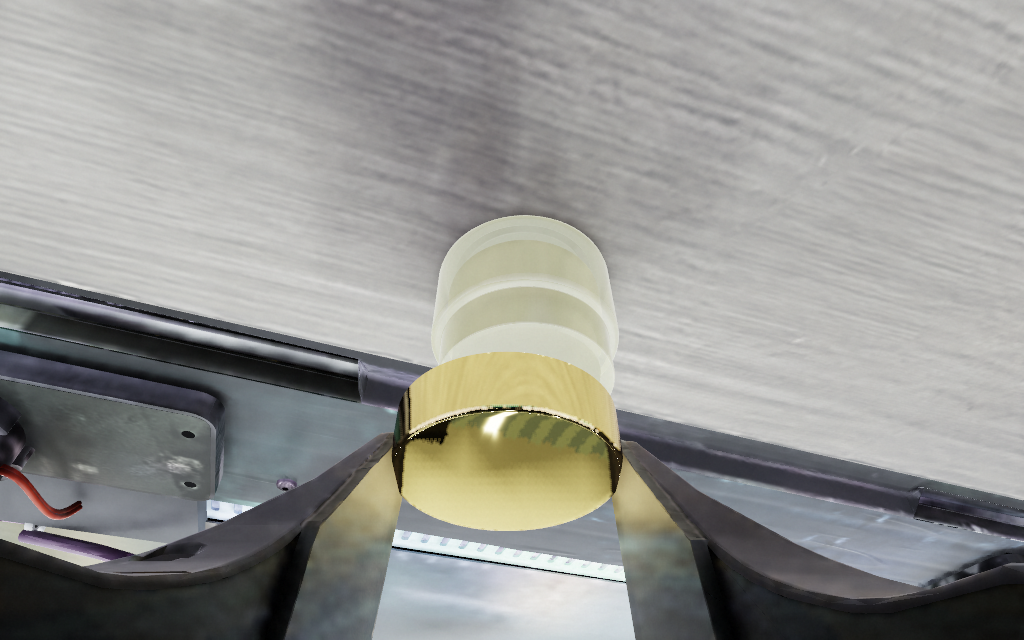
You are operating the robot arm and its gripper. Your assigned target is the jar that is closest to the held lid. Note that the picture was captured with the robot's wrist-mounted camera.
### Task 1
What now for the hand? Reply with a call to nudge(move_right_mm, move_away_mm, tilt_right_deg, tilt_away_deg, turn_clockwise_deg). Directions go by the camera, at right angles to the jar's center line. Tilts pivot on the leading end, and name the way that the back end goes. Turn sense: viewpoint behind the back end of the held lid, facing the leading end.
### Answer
nudge(5.0, 0.0, 0, 0, 0)

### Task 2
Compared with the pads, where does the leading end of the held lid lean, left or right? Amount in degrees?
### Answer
1° left

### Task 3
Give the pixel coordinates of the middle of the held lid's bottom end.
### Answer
(506, 424)

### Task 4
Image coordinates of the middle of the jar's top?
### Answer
(525, 385)

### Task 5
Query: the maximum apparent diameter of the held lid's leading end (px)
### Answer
219

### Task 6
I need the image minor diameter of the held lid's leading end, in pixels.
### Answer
128

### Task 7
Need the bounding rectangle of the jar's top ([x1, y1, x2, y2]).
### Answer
[436, 321, 614, 435]

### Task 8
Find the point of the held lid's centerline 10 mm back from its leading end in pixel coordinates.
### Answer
(506, 458)

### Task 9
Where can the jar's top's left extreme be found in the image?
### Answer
(436, 385)

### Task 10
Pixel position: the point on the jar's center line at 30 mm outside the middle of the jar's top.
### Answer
(528, 485)

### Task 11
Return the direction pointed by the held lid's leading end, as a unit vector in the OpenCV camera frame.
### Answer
[0.00, -0.70, 0.71]

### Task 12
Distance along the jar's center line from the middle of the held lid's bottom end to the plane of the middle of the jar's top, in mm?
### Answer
13 mm

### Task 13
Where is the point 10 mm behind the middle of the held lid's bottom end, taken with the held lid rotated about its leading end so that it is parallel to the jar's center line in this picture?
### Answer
(506, 458)

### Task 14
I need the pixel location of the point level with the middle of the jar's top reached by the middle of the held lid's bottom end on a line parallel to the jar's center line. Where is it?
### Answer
(507, 385)
